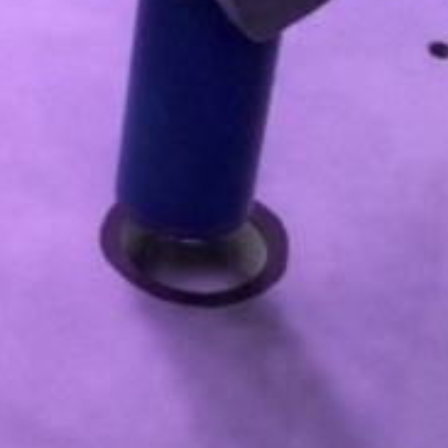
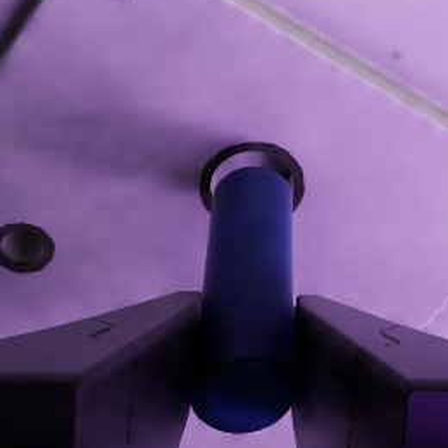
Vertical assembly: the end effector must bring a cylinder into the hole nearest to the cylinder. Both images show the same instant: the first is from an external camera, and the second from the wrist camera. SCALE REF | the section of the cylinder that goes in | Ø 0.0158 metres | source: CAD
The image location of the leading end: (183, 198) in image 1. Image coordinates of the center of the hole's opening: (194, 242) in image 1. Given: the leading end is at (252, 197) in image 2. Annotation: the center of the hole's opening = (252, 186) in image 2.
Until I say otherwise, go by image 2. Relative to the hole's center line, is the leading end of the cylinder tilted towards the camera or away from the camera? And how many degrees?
Towards, 1°
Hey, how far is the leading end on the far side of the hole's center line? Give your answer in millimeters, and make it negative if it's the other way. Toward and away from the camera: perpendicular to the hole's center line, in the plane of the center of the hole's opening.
-2.6
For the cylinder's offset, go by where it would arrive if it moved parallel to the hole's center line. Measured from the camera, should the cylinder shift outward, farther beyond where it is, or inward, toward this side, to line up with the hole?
Outward
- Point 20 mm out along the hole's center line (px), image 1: (215, 106)
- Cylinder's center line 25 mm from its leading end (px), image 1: (210, 17)
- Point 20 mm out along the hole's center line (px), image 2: (248, 249)
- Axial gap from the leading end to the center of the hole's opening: 7.7 mm
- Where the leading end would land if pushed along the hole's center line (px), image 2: (254, 175)
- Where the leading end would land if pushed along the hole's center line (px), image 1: (175, 248)
